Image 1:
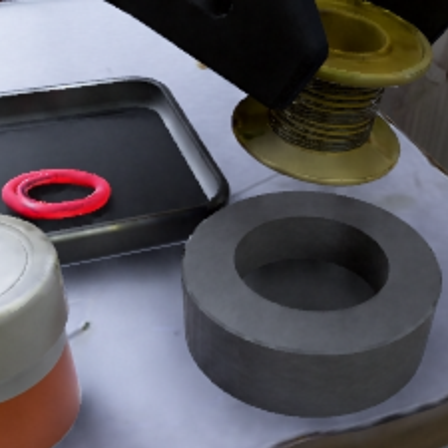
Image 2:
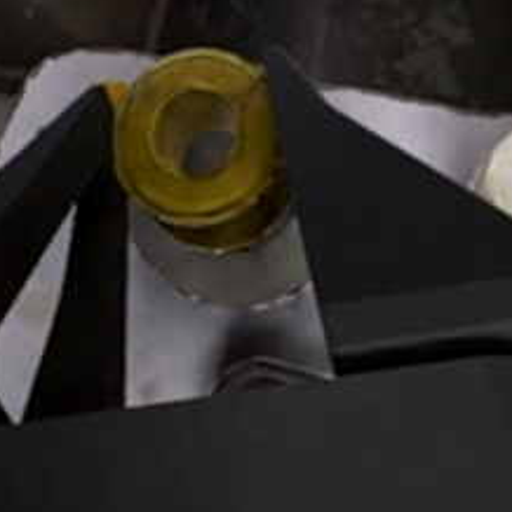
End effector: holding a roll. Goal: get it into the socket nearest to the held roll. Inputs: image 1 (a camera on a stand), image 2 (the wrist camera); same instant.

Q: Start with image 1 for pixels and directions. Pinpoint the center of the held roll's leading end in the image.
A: [315, 136]
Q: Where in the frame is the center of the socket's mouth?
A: [311, 260]
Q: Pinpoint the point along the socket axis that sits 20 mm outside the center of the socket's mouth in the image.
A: [320, 177]
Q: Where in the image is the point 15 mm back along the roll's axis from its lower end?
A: [334, 60]
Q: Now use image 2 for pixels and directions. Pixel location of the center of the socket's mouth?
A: [233, 175]
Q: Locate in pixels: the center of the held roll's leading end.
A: [216, 166]
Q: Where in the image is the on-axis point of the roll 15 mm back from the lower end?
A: [200, 140]
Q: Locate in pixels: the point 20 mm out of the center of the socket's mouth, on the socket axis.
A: [222, 158]
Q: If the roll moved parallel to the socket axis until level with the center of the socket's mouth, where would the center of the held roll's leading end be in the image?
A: [232, 188]
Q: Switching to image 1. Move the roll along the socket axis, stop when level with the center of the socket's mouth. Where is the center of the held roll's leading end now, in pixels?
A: [304, 252]
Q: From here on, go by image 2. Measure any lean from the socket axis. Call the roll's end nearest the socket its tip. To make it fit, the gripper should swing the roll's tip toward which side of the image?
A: Left
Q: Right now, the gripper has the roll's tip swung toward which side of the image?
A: Right
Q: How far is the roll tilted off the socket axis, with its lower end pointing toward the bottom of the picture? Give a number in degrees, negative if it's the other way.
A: 7
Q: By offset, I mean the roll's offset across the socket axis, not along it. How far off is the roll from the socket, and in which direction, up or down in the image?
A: 2.8 mm down
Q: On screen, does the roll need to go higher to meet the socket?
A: Yes
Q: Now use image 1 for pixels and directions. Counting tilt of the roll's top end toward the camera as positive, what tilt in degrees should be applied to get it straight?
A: -3°
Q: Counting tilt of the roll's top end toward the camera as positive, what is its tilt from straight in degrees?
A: 3°
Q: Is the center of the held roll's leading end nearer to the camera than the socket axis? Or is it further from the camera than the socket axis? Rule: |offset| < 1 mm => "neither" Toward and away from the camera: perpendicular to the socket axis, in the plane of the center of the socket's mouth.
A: further
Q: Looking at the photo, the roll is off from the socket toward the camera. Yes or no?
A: No
